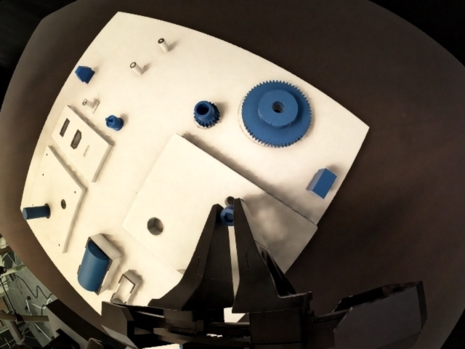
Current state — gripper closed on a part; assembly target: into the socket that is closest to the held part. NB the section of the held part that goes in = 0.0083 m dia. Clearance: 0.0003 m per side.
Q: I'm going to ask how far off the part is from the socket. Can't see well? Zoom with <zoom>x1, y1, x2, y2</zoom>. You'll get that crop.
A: <zoom>190, 170, 290, 270</zoom>
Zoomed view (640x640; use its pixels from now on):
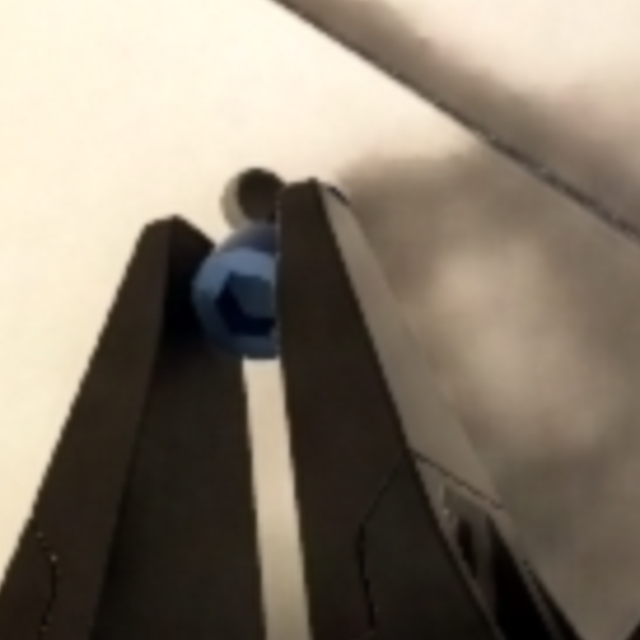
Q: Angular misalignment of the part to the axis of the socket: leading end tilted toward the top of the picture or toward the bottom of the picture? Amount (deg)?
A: up, 14.3°
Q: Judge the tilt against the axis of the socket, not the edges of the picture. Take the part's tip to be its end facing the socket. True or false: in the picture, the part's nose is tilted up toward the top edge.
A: True
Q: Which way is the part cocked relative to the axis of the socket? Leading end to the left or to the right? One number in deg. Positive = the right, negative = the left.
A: 10.8
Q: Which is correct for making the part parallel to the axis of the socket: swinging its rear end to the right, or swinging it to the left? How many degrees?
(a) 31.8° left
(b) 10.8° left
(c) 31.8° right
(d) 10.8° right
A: d
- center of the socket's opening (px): (256, 203)
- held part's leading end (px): (318, 211)
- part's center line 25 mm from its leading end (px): (258, 294)
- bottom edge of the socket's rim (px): (256, 239)
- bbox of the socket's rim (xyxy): [221, 168, 292, 239]
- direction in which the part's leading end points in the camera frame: [0.28, -0.21, 0.94]
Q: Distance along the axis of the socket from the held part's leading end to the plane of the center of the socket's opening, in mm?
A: Can't tell exactly when looking along the axis: about 0 to 17 mm. A side view would settle it.
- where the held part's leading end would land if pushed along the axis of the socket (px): (321, 206)
